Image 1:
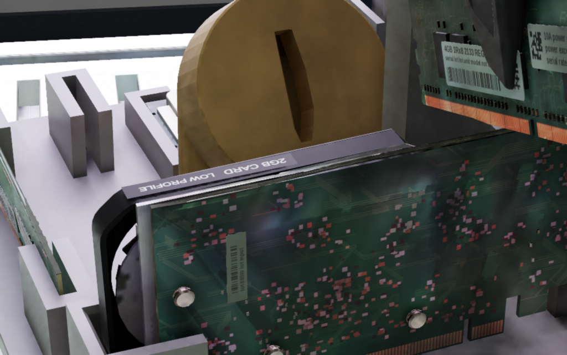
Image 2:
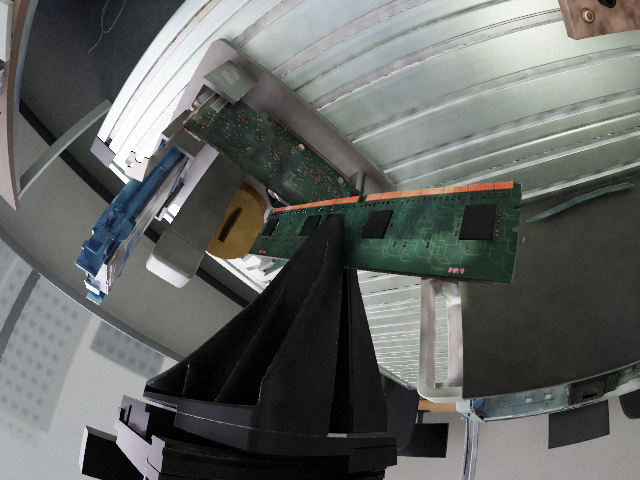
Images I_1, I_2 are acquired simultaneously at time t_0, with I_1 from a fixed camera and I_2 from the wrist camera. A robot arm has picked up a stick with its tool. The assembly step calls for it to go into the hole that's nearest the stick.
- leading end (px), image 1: (416, 44)
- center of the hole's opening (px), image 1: (297, 85)
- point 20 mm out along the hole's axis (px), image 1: (319, 77)
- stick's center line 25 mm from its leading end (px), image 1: (449, 49)
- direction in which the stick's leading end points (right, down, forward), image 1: [-0.23, -0.13, 0.96]
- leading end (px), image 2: (260, 231)
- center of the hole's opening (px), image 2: (229, 223)
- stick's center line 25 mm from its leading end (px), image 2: (283, 231)
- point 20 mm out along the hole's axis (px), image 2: (233, 224)
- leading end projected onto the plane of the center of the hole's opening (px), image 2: (233, 224)
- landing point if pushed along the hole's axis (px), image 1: (288, 89)

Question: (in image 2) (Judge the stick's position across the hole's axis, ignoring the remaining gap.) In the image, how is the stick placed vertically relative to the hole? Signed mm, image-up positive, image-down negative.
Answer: -1.1 mm

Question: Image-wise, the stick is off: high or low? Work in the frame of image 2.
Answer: Low

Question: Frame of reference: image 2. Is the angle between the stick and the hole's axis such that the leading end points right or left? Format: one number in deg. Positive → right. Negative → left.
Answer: -12.1

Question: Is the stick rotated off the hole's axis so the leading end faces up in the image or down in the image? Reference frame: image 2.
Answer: down

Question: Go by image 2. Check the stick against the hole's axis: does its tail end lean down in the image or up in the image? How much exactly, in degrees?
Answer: up, 3.8°

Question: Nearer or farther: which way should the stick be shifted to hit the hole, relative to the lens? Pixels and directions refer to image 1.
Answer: Farther

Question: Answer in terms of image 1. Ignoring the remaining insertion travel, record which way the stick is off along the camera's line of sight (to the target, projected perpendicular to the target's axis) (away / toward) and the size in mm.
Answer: Toward, 3.2 mm
